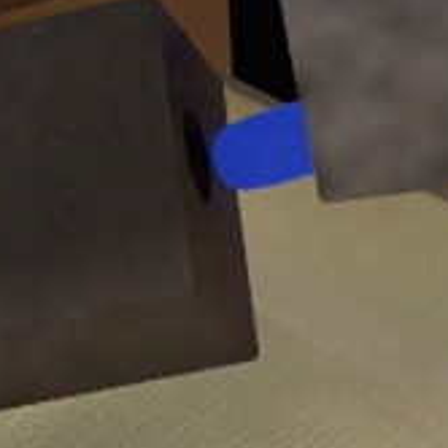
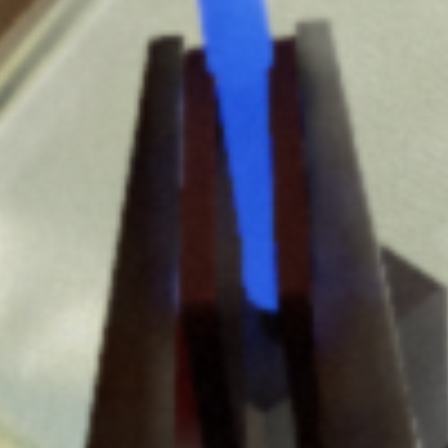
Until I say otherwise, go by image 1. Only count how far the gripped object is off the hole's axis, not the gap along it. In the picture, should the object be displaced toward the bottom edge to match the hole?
No
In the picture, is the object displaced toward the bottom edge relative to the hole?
Yes
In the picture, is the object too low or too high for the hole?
It's too low in the picture.
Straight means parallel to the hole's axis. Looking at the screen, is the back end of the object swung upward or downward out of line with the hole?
upward
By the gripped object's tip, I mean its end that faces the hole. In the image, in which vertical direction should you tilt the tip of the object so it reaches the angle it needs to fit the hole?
Up
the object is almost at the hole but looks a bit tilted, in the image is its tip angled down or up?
its tip is angled down.
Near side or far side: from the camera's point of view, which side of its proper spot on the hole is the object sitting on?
Far side
